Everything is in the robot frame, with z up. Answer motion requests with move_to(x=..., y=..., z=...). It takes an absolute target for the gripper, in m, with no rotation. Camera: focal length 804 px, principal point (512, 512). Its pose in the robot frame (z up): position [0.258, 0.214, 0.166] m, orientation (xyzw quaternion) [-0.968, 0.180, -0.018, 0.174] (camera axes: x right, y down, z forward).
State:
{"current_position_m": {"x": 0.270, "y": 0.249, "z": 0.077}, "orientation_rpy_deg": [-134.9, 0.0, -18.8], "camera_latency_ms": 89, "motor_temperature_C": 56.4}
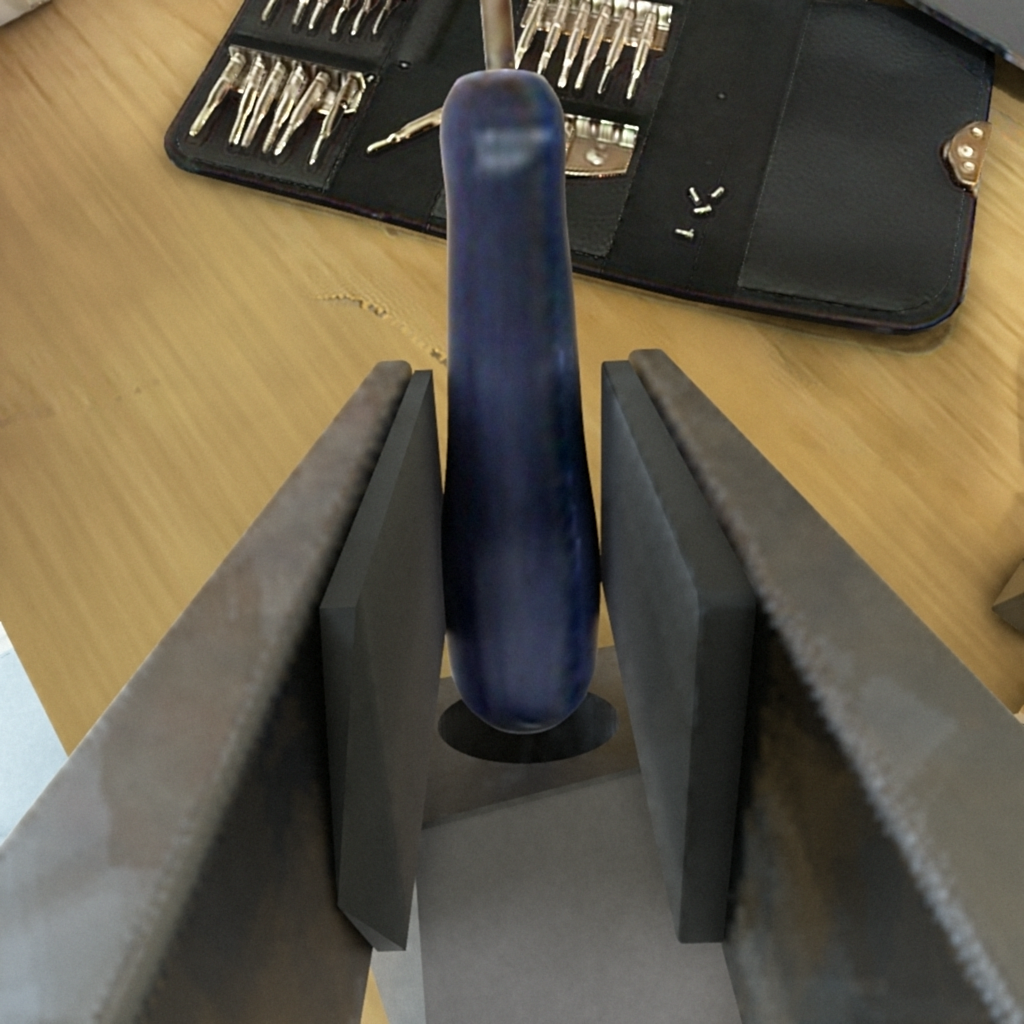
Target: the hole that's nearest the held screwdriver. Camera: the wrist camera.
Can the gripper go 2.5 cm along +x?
move_to(x=0.295, y=0.249, z=0.077)
